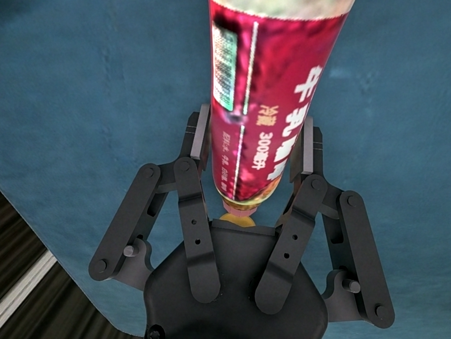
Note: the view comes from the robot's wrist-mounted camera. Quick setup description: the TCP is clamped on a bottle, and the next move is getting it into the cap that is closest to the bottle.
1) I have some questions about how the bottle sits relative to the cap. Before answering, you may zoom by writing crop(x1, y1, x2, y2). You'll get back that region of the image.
crop(120, 100, 320, 300)
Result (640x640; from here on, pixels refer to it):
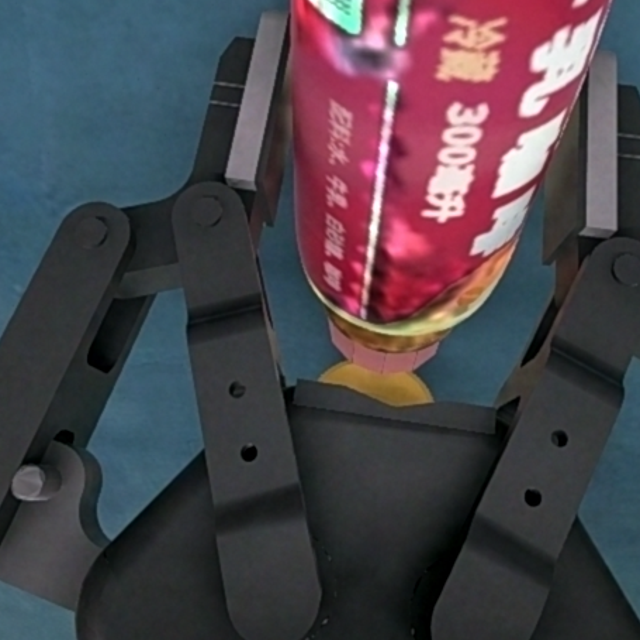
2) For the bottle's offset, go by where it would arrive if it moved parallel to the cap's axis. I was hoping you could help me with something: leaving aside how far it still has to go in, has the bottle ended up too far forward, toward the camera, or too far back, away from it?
back
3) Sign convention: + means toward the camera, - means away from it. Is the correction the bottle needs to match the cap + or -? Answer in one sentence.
The correction is +.
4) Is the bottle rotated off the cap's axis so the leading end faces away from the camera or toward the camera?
Away
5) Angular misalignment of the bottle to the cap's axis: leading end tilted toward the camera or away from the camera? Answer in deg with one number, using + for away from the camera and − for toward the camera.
15
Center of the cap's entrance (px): (372, 403)
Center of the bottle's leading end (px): (385, 322)
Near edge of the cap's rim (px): (366, 449)
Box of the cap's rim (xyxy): [316, 361, 429, 450]
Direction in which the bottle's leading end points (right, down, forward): [-0.05, 0.64, 0.77]
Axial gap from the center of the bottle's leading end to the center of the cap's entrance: 29.8 mm
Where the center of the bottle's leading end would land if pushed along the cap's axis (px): (374, 394)
